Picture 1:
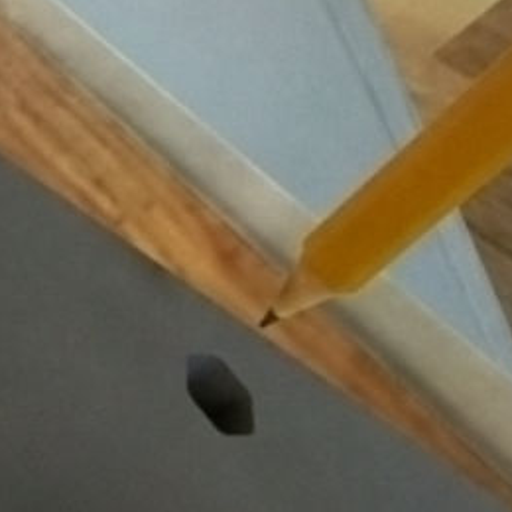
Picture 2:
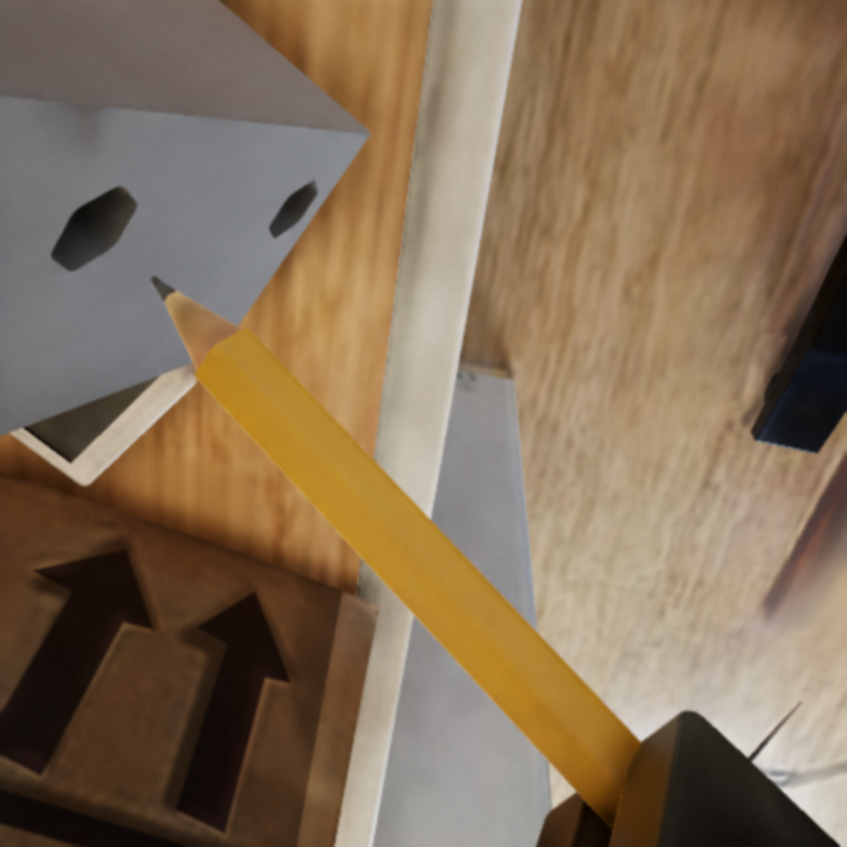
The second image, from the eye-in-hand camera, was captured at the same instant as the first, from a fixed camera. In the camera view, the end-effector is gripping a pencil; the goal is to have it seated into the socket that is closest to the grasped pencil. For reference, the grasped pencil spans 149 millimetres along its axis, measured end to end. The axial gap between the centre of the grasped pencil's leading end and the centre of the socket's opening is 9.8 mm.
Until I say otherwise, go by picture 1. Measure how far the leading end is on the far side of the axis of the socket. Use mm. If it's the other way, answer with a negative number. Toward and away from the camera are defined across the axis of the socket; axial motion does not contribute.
-0.5
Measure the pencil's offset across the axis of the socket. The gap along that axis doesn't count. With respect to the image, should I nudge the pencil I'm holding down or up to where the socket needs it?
down
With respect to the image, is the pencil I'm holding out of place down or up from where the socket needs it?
up
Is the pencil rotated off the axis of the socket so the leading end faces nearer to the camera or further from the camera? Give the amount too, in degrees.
Further, 6°
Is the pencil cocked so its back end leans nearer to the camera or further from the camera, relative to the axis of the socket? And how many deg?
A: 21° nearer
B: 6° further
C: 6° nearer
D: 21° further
C
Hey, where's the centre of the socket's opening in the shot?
[220, 394]
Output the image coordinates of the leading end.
[260, 326]
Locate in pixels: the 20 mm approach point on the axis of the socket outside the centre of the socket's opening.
[351, 307]
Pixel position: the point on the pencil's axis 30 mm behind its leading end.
[452, 157]
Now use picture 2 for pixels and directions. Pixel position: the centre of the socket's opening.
[95, 229]
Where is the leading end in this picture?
[152, 277]
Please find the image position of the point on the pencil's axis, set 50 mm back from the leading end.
[486, 636]
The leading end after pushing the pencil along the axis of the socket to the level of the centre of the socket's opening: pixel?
[84, 216]
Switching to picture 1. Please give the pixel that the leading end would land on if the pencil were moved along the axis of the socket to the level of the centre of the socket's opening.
[200, 368]
